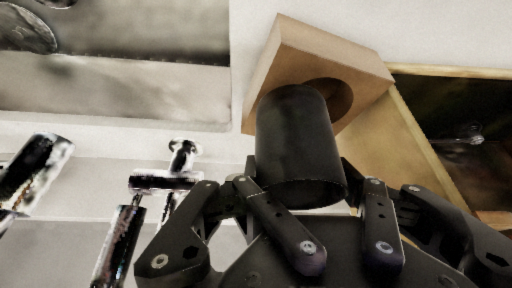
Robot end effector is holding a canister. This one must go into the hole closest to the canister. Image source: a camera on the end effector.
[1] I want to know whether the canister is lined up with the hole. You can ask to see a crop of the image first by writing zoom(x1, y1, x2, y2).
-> zoom(170, 20, 370, 220)
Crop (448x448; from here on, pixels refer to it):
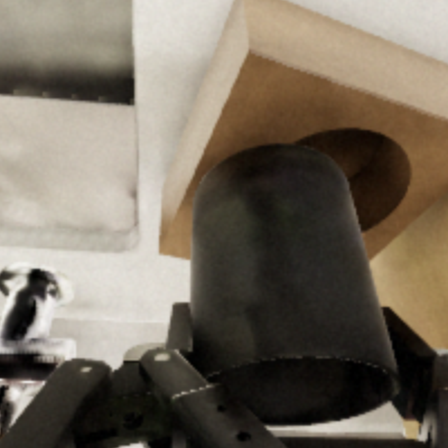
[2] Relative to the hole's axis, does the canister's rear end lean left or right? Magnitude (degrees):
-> Left, 1°
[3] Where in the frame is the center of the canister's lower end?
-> (268, 202)
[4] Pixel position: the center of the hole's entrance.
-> (326, 195)
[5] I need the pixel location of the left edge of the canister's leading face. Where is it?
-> (196, 217)
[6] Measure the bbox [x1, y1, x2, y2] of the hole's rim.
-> [248, 128, 410, 245]
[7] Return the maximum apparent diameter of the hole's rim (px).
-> 168 px
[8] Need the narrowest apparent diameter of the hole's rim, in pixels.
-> 110 px
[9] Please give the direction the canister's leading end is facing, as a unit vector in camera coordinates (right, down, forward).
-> [0.01, -0.83, 0.56]
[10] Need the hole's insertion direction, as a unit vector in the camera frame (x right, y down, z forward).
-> [0.00, -0.82, 0.57]
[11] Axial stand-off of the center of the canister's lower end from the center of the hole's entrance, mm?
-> 1.9 mm
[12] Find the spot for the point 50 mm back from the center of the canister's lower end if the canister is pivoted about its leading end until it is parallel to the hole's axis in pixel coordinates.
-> (281, 304)
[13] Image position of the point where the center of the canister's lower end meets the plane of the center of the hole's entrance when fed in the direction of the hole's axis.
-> (268, 199)
